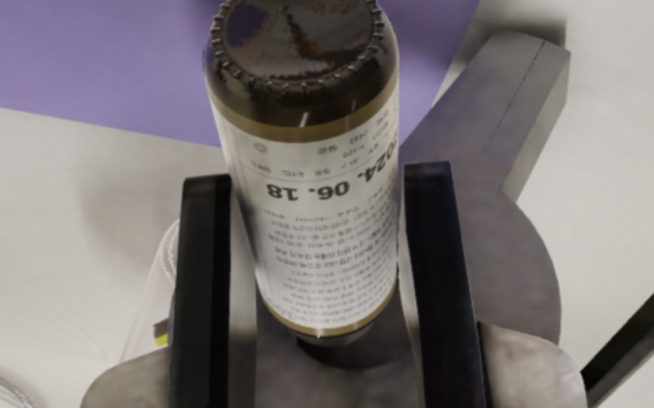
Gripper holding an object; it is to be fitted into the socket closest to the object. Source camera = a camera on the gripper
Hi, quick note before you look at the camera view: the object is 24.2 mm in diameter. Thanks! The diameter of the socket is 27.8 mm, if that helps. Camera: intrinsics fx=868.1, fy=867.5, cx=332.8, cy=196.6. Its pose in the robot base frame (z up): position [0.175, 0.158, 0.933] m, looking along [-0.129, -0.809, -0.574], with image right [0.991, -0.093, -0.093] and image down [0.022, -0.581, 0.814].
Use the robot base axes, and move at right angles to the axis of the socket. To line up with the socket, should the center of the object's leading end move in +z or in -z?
-z

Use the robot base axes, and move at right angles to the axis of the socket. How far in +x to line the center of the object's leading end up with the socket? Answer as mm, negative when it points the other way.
4.9

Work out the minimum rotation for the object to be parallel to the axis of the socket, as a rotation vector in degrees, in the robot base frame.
[-1, 0, 6]

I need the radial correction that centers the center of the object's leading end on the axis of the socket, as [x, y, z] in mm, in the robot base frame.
[4.9, 0.3, -1.0]

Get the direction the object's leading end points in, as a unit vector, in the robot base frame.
[-0.04, -1.00, -0.02]

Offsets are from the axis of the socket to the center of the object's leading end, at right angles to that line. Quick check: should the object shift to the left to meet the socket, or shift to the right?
It should shift to the right.

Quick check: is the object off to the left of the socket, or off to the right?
It's off to the left.

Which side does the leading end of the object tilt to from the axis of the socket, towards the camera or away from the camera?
Away

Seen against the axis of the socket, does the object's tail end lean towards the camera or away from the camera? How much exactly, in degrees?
Towards, 3.0°

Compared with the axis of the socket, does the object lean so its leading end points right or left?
Left

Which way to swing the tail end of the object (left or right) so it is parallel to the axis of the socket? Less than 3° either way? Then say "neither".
Left

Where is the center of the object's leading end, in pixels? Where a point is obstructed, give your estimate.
(330, 301)

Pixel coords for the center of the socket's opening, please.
(358, 300)

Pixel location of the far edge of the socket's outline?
(340, 240)

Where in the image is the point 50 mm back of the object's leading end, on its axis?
(310, 132)

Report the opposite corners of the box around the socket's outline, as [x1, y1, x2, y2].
[284, 237, 433, 369]

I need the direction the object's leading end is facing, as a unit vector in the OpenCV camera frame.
[0.05, 0.56, 0.82]

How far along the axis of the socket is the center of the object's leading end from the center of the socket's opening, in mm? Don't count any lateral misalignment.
1.2 mm

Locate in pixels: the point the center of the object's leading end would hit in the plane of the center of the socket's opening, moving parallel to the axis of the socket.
(331, 304)
